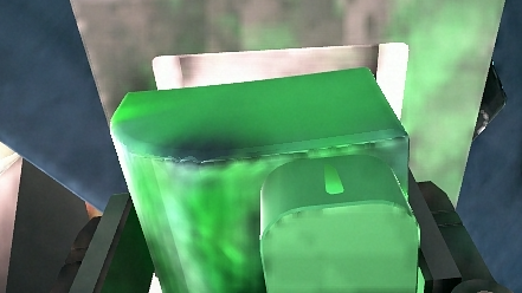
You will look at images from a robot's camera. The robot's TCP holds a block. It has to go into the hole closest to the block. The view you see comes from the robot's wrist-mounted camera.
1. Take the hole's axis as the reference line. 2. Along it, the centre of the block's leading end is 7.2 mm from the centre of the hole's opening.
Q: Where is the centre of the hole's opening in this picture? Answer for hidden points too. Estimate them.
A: x=284, y=161
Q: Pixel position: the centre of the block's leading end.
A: x=262, y=187
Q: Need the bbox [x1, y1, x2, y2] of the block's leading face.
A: [125, 64, 372, 283]
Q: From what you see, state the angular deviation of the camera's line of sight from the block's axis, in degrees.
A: 35 degrees
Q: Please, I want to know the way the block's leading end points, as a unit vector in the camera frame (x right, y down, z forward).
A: [-0.01, -0.45, 0.89]
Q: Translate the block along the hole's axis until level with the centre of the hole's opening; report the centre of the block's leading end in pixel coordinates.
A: x=262, y=171
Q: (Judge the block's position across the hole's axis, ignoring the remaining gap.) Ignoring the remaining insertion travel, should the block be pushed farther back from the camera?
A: No.
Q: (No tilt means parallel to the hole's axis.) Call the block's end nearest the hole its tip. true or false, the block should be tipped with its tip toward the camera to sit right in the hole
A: true
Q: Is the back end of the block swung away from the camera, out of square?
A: No
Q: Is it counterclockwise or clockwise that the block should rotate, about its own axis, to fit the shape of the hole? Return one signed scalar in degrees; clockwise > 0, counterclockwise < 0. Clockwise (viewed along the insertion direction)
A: 3
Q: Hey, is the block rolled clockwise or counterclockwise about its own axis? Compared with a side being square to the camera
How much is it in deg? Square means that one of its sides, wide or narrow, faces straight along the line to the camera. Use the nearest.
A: counterclockwise, 7 degrees
